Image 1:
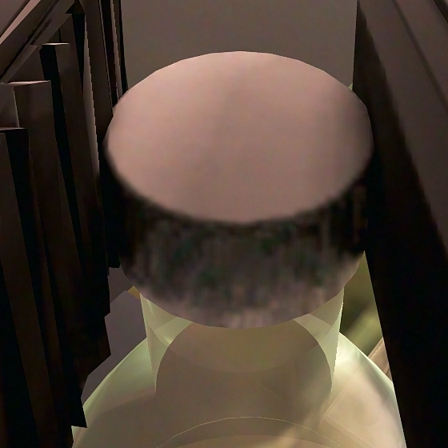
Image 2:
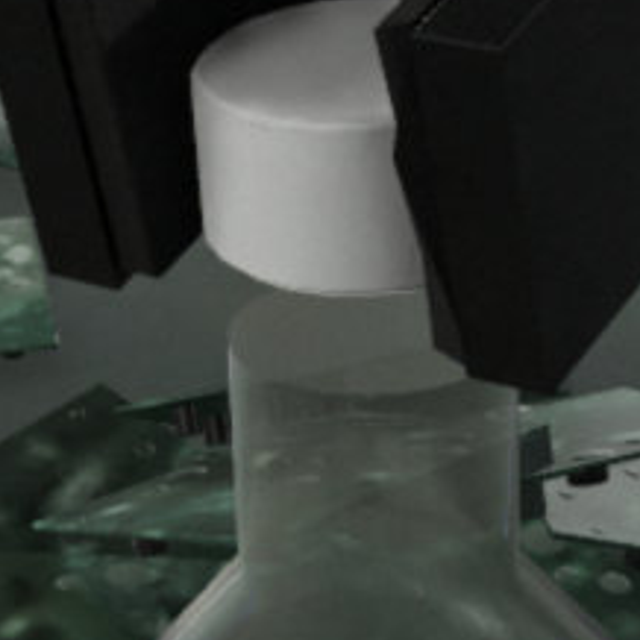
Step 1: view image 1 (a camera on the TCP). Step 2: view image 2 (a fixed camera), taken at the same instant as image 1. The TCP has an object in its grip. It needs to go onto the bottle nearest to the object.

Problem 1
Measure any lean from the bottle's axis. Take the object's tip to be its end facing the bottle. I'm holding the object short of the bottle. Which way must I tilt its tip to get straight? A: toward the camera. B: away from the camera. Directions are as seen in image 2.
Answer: A

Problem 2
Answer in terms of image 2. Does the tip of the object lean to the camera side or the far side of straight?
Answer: It leans to the far side, by 1.9°.

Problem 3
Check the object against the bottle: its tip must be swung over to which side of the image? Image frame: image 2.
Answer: Left
